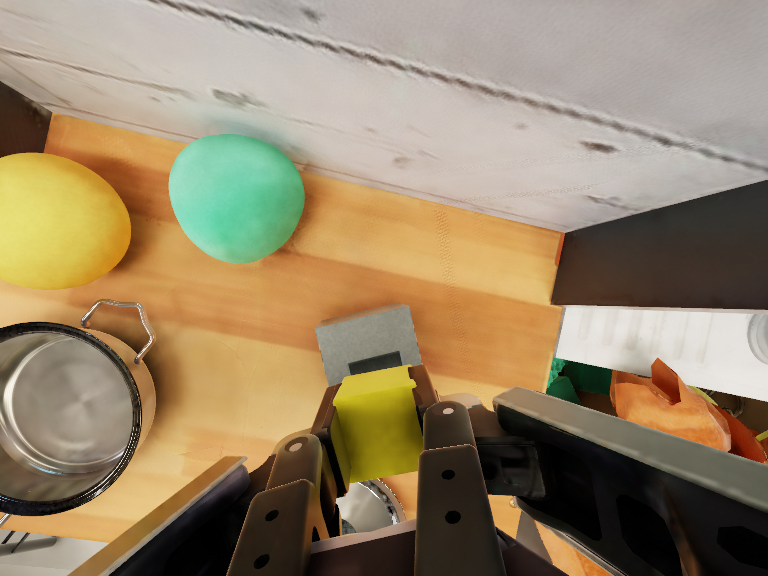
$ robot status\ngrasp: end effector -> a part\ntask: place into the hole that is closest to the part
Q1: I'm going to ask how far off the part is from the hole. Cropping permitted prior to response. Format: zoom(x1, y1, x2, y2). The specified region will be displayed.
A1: zoom(290, 300, 480, 490)
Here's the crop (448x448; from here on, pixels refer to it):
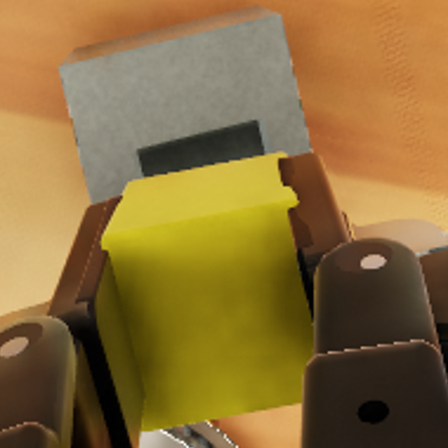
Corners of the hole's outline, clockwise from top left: (131, 150), (264, 117), (293, 247), (162, 282)
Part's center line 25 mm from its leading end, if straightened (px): (237, 303)
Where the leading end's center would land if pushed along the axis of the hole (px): (206, 187)
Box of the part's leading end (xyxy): [126, 149, 317, 338]
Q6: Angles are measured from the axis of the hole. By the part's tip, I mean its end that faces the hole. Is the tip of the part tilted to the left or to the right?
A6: The tip is tilted to the right.
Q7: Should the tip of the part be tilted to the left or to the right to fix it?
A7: The tip should be tilted to the left.
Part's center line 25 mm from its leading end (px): (219, 306)
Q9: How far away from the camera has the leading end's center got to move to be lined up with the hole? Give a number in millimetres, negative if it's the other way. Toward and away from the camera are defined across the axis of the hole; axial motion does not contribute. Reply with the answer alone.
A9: 3.0
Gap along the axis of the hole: 36.8 mm
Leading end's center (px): (221, 244)
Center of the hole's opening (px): (213, 199)
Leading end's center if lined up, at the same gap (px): (230, 259)
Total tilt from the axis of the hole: 6°
